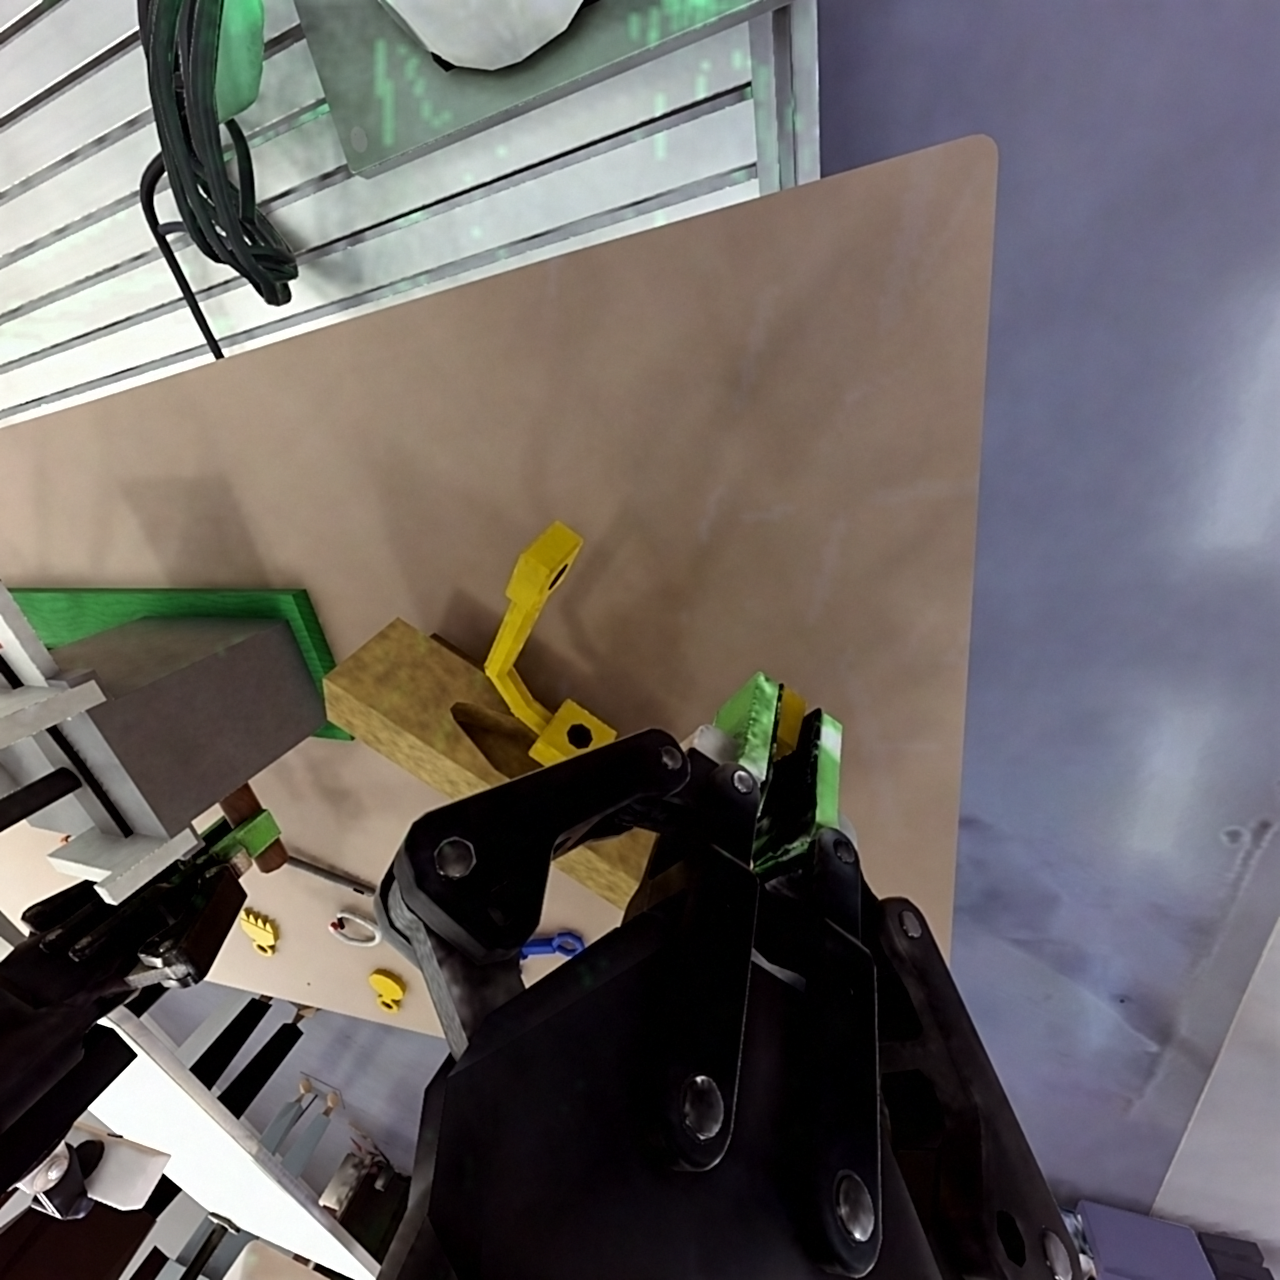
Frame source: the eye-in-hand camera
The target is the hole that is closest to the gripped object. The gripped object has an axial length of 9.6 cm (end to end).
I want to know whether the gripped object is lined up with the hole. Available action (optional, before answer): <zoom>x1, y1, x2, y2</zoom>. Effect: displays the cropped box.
<zoom>390, 540, 730, 880</zoom>
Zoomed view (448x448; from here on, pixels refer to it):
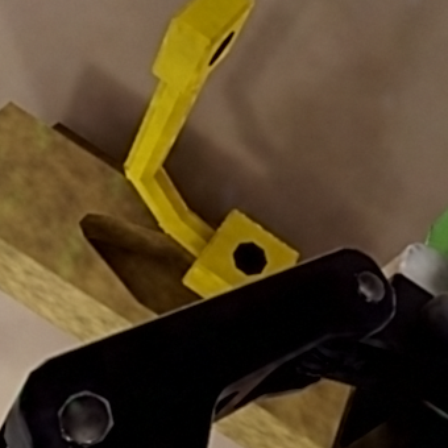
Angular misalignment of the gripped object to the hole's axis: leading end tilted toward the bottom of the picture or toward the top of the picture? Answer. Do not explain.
Up
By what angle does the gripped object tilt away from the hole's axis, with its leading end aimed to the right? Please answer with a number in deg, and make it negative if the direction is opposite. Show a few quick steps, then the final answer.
Leading end at (233, 276)
50 mm back along its center line: (293, 211)
If it were straight, that would be at (286, 201)
The difference has a component of 7.2 px to the right
At about 3.56 px/mm, that's 7.2 / 3.56 = 2.0 mm
Its rear end leans asin(2.0 / 50) = 2° that way, so its leading end points to the left
Final answer: -2
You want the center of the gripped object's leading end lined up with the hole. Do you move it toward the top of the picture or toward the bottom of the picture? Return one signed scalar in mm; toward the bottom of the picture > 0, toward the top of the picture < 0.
+5.6
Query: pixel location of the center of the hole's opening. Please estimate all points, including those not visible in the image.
(194, 291)
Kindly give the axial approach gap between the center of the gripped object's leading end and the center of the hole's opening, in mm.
3.3
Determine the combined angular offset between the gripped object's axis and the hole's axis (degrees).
4
